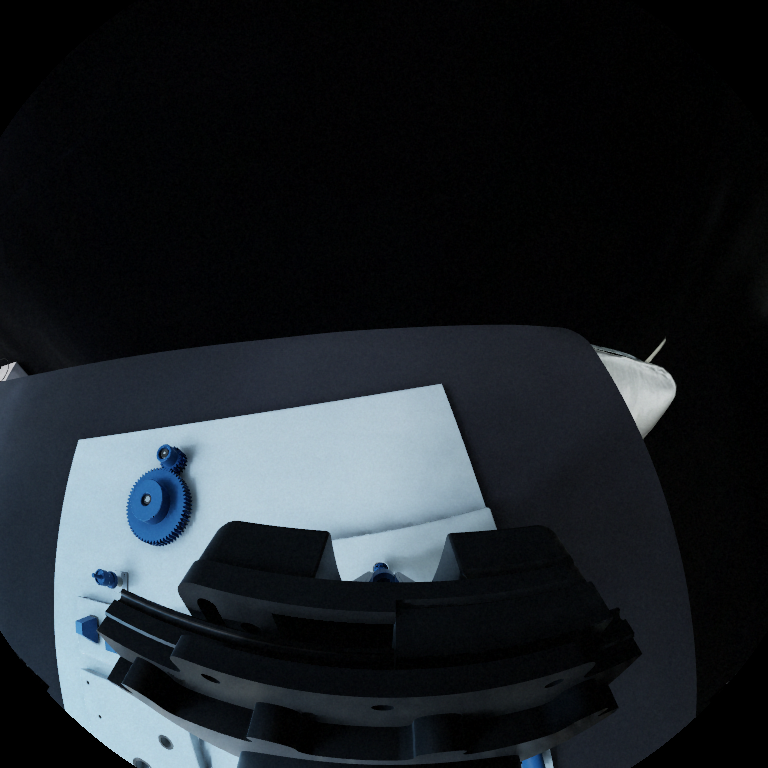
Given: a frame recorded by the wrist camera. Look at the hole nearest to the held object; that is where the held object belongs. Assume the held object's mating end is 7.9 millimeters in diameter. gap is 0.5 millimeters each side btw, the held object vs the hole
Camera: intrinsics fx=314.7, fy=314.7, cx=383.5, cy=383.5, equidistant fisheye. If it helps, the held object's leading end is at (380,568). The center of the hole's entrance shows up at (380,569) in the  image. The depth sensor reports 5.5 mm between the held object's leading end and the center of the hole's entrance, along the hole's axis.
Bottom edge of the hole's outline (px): (380,576)
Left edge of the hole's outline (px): (373,568)
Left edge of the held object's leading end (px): (373,568)
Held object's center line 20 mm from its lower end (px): (383,579)
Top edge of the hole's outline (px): (380,561)
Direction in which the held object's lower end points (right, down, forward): [-0.06, 0.29, 0.95]
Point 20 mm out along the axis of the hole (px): (379,566)
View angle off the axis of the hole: 4.5 degrees
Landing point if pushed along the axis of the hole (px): (381,569)
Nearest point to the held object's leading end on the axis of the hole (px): (380,568)
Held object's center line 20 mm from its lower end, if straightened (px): (380,565)

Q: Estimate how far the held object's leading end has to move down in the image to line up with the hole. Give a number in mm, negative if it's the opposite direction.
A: -0.2

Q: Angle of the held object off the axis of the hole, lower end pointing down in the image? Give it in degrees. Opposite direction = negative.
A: -20.9

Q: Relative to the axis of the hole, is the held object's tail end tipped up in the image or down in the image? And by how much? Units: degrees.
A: Down, 20.9 degrees

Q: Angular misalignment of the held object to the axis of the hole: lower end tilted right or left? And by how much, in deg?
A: Left, 4.3 degrees

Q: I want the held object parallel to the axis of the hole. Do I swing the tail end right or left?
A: Left
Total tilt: 21.4 degrees
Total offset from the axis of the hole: 0.3 mm
